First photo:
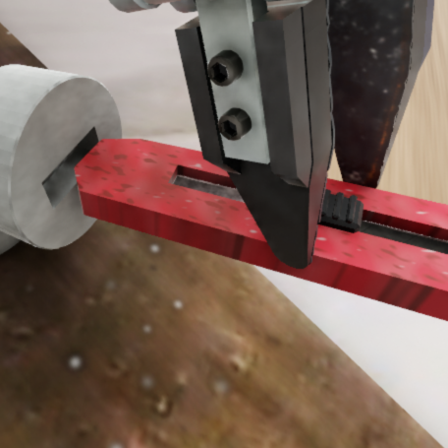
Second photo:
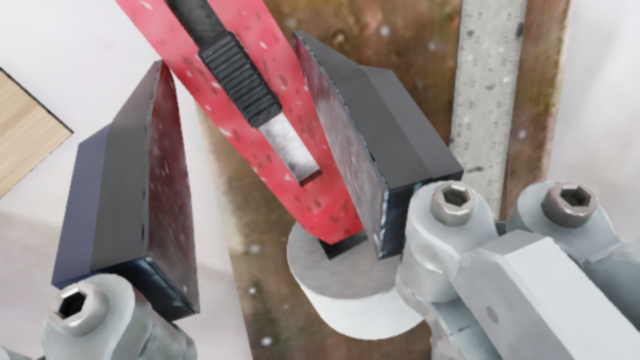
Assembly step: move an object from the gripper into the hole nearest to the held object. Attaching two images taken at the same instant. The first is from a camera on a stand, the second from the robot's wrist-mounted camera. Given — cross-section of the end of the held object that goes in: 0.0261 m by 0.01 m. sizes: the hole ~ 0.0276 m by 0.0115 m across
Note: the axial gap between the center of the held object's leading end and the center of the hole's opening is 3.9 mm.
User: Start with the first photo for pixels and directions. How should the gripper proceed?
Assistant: Swing the object's back end 10° to the near side, pivoting on its leading end. Twist it 4° counterclockwise, as seen from its back end. Then slide it straight in.
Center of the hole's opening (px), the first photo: (74, 167)
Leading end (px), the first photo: (83, 169)
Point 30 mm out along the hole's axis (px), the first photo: (157, 192)
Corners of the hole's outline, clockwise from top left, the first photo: (94, 125), (102, 153), (53, 209), (41, 183)
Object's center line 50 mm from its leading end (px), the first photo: (246, 213)
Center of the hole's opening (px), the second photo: (356, 231)
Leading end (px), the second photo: (354, 224)
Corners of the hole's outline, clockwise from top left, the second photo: (317, 238), (382, 204), (397, 223), (328, 260)
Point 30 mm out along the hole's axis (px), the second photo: (331, 171)
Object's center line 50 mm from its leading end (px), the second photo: (278, 112)
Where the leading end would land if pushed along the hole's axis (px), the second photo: (357, 231)
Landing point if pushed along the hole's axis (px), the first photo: (74, 166)
